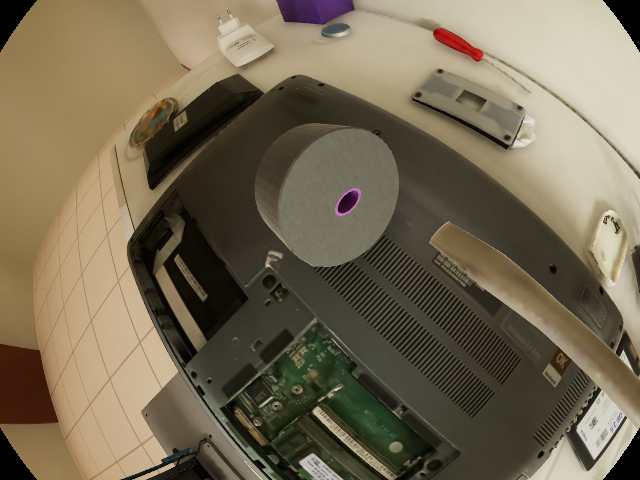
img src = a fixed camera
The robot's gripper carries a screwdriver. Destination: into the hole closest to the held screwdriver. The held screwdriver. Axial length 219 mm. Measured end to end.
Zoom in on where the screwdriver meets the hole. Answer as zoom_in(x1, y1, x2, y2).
zoom_in(310, 100, 580, 370)
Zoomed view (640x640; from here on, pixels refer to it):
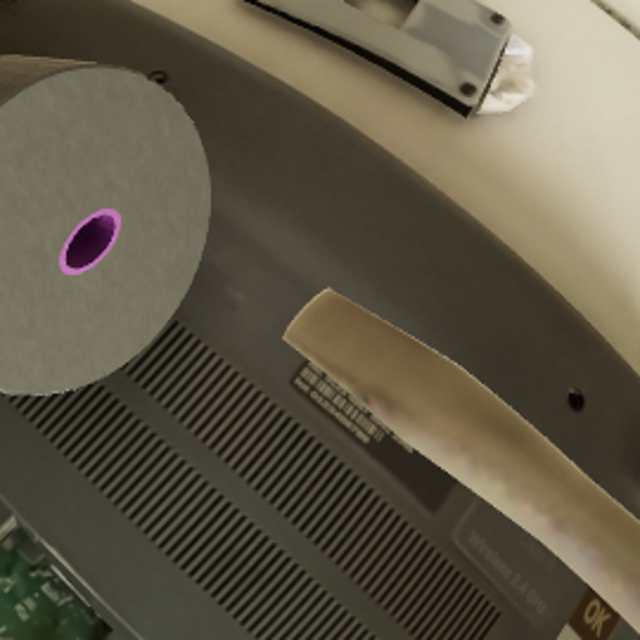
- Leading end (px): (305, 312)
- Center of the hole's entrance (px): (91, 241)
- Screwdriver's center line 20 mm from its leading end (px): (463, 423)
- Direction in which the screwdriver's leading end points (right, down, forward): [-0.47, -0.50, 0.73]
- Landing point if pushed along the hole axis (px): (109, 217)
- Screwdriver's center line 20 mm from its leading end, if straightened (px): (473, 405)

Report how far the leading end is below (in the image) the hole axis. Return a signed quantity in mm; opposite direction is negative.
-4.1

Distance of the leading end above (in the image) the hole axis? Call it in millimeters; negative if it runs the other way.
4.1

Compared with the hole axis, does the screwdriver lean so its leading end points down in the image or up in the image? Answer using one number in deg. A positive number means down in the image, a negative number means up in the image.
-5

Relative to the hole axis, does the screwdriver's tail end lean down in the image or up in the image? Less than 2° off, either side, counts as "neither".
Down

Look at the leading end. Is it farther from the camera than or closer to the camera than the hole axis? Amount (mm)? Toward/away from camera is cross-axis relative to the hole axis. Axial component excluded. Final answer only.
1.2 mm farther
